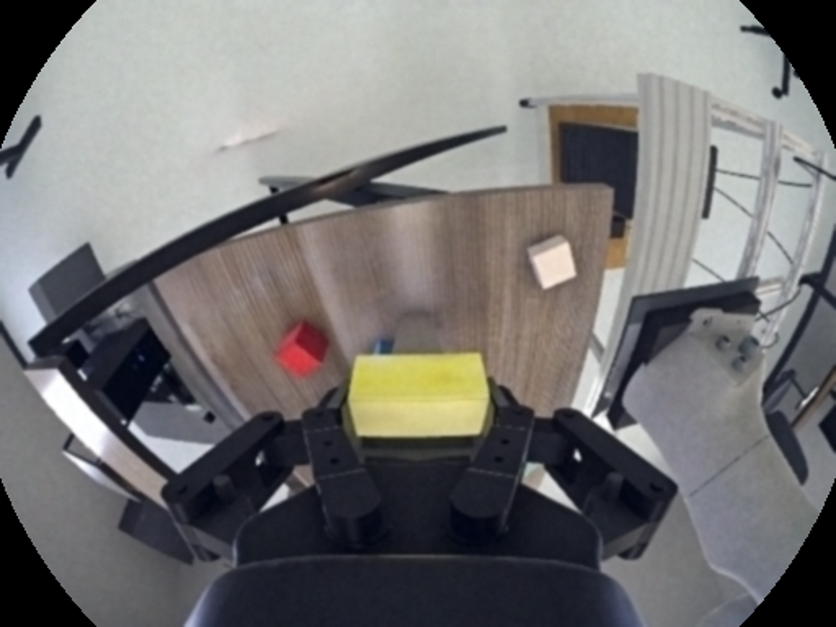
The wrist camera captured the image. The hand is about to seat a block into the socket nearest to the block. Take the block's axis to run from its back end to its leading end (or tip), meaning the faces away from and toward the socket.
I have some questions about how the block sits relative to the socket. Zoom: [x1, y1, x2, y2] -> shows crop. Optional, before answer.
[270, 270, 540, 540]
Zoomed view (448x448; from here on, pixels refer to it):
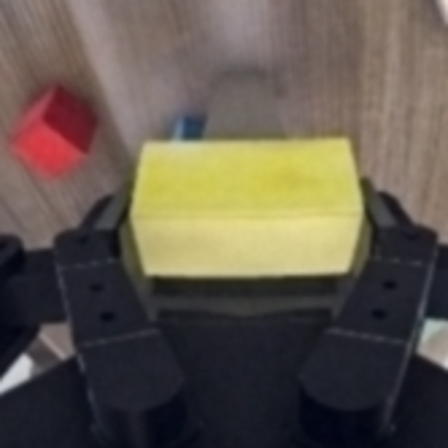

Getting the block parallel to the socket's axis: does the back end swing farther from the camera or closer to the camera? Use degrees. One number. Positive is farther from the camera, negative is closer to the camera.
-0.7

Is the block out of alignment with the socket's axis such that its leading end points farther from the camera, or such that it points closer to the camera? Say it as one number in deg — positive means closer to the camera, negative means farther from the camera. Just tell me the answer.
0.7

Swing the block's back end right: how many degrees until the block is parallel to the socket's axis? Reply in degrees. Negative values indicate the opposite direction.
1.8

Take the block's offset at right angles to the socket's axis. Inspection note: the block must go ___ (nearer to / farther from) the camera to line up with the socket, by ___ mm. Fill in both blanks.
Farther from, 2.0 mm

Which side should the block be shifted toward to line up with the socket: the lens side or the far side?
the far side

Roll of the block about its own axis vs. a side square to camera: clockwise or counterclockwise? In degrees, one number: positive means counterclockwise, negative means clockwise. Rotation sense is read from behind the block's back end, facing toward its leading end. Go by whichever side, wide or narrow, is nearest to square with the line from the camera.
-1.5

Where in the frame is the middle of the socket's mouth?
(245, 252)

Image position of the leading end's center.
(246, 239)

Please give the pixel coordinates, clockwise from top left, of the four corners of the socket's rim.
(152, 211), (336, 211), (349, 294), (140, 294)

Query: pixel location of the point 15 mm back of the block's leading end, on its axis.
(245, 208)

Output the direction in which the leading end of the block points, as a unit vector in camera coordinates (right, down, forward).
[0.02, 0.82, 0.57]

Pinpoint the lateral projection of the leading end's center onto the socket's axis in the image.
(245, 234)

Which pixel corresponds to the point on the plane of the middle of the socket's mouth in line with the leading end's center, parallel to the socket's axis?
(245, 257)
